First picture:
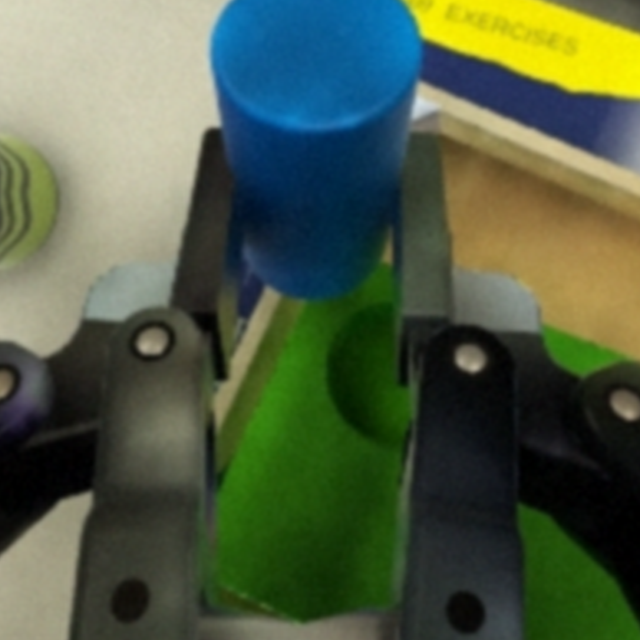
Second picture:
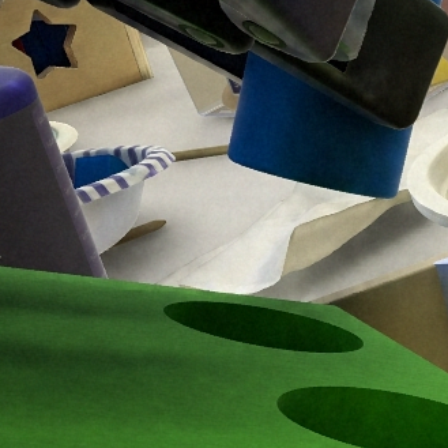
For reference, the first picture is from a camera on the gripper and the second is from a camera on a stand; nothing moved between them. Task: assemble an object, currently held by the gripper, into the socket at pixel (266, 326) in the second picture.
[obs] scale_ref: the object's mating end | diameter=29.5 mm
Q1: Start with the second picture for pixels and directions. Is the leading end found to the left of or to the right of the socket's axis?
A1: right
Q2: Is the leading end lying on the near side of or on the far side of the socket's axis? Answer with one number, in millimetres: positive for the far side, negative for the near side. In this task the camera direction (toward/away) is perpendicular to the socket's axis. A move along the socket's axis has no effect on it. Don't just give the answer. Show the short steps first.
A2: The second picture: leading end at (313, 179), socket at (266, 326)
The first picture: leading end at (314, 232), socket at (397, 370)
Let g be the gap along the axis, d the offset away from the second picture's camera, and s the offset to the right in the second picture
s ≈ 2.5 mm
In the second picture it looks 27.0 mm out along the axis: 0.98 g + 0.2 d = 27.0
In the first picture it looks -22.8 mm across the axis (right is positive): -0.89 d + 0.46 s = -22.8
Solving: g = 22.1 mm, d = 26.9 mm
=> +26.9
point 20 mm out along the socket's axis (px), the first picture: (406, 339)
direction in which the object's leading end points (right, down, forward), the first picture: [-0.01, 0.53, 0.85]
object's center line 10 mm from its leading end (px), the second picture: (325, 124)
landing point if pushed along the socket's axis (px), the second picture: (288, 299)
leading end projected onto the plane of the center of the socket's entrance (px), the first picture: (315, 275)
